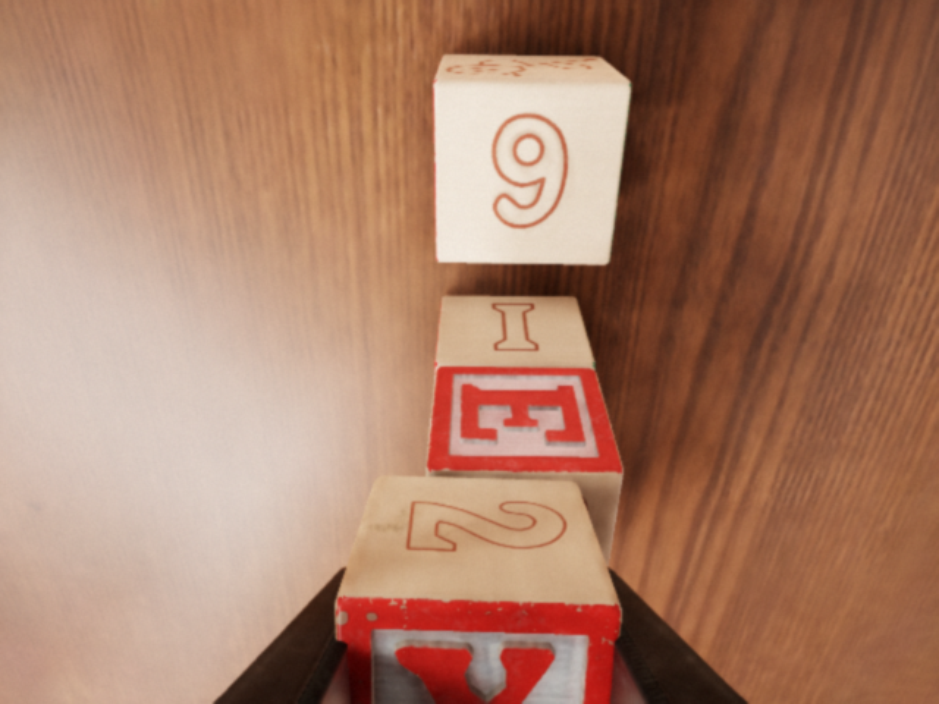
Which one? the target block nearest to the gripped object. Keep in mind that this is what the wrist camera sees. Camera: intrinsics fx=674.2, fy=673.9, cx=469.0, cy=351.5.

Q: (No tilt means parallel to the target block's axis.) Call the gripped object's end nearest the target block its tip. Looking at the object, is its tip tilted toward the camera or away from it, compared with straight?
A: away
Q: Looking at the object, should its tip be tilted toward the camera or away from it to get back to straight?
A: toward
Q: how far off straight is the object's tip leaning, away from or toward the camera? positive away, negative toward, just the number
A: +16°
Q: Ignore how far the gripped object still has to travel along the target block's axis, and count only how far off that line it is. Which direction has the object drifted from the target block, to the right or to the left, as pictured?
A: It has drifted to the left.
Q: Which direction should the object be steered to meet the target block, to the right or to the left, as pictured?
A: It should be steered to the right.
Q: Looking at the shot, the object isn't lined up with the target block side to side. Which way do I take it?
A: Right
